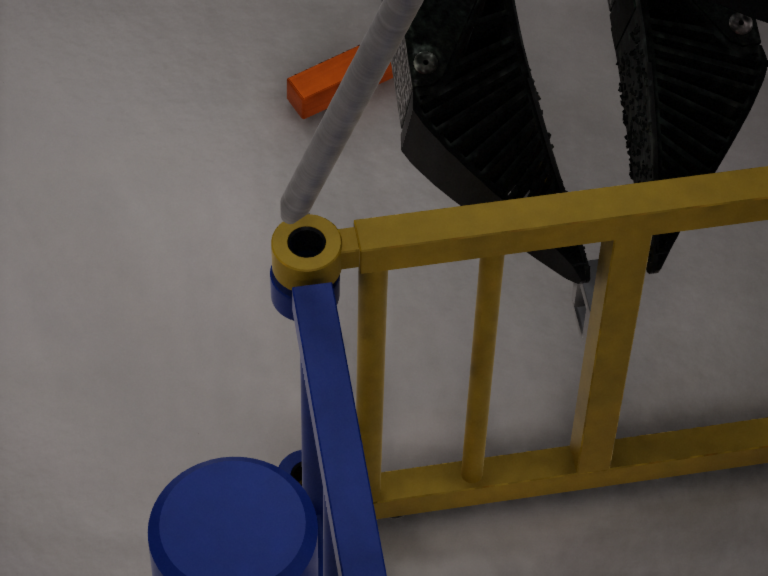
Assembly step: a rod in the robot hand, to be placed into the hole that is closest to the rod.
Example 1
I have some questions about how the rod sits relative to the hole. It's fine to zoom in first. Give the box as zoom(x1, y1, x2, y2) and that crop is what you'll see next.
zoom(170, 50, 430, 310)
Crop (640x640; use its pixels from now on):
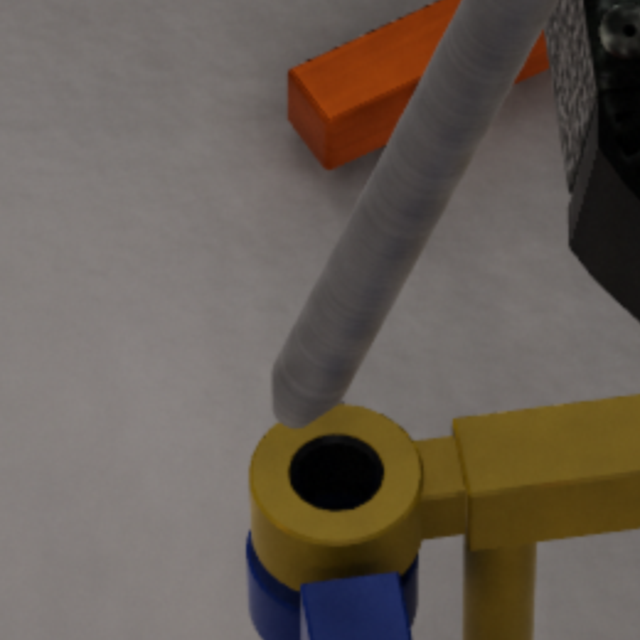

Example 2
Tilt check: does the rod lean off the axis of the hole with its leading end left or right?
left

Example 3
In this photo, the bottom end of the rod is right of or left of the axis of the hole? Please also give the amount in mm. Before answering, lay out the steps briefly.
Leading end at x=293, y=409, hole at x=336, y=472
Gap along the axis ≈ 11.5 mm
Pushed straight in, it lands at x=294, y=495
Its miss has a component of 41.9 px left
Scale that way ≈ 12.53 px/mm
Offset = 41.9 / 12.53 = 3.3 mm
Answer: left, 3.3 mm

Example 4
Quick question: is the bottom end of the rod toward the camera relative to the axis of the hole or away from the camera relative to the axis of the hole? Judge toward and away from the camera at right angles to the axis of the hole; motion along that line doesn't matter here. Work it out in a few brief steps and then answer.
Leading end at x=293, y=409, hole at x=336, y=472
Gap along the axis ≈ 11.5 mm
Pushed straight in, it lands at x=294, y=495
Its miss has a component of 22.0 px toward the camera
Scale that way ≈ 10.17 px/mm
Offset = 22.0 / 10.17 = 2.2 mm
Answer: toward

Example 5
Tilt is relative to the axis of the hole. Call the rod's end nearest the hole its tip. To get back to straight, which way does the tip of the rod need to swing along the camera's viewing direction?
Toward the camera

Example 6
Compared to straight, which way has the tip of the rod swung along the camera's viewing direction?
Away from the camera
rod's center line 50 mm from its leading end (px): x=468, y=77
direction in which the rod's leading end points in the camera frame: [-0.28, 0.45, 0.85]
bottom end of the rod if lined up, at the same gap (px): x=335, y=386
